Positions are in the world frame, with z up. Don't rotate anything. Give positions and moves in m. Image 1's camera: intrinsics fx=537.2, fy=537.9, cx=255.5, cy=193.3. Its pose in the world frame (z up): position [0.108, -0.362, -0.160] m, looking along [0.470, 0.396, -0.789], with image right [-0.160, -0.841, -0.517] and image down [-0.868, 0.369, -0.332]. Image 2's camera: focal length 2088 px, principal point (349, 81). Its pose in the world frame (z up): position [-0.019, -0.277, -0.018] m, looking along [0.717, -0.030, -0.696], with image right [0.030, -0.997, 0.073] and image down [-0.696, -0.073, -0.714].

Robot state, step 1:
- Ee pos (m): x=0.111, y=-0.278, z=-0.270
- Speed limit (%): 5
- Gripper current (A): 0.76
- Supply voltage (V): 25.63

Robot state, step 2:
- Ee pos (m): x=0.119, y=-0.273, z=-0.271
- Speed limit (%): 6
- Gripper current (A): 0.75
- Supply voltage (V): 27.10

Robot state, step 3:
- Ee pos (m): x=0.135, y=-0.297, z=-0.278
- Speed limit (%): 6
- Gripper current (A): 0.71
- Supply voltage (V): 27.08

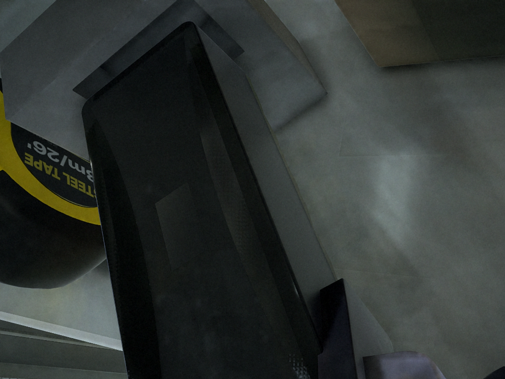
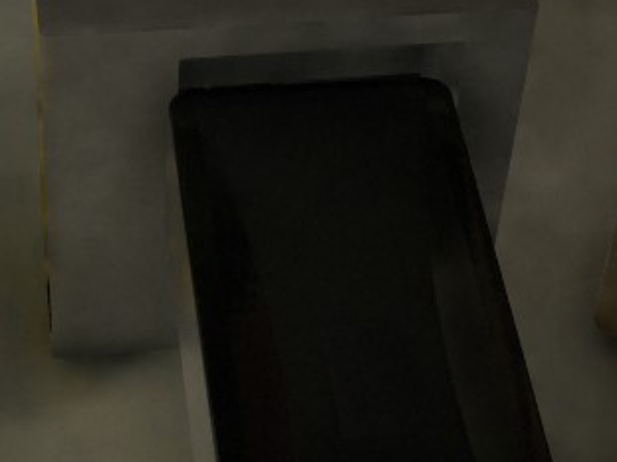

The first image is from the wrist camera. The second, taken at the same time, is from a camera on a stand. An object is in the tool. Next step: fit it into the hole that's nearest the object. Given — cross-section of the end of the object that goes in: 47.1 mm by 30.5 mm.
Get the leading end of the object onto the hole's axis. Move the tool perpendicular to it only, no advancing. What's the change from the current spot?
x=0.001, y=-0.003, z=0.004

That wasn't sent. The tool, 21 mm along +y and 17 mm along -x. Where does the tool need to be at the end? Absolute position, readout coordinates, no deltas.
x=0.118, y=-0.276, z=-0.278
